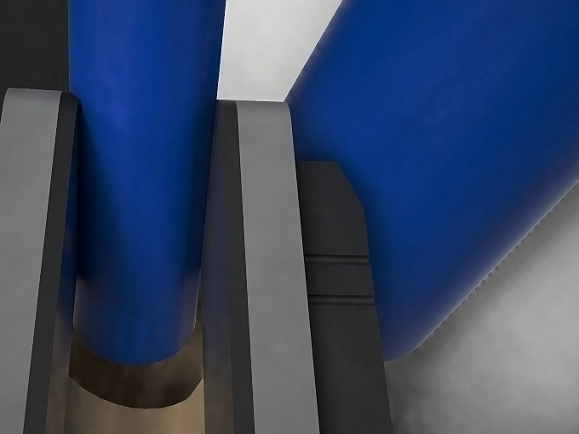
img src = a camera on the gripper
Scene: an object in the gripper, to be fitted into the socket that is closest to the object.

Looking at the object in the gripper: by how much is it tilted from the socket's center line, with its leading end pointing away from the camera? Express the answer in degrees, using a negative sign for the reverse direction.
-1

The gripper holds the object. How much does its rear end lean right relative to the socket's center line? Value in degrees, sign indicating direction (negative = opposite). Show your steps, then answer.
Leading end at (134, 324)
30 mm back along its center line: (142, 107)
If it were straight, that would be at (211, 129)
The difference has a component of 72.5 px left
At about 10.24 px/mm, that's 72.5 / 10.24 = 7.1 mm
Its rear end leans asin(7.1 / 30) = 14° that way, so its leading end points right
Answer: -14
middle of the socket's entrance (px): (131, 339)
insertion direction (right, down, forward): [-0.30, 0.71, 0.64]
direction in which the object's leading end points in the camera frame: [-0.07, 0.78, 0.62]
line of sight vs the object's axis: 45°
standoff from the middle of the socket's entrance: 2.8 mm
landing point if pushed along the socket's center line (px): (128, 339)
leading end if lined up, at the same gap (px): (137, 325)
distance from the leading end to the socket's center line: 0.4 mm
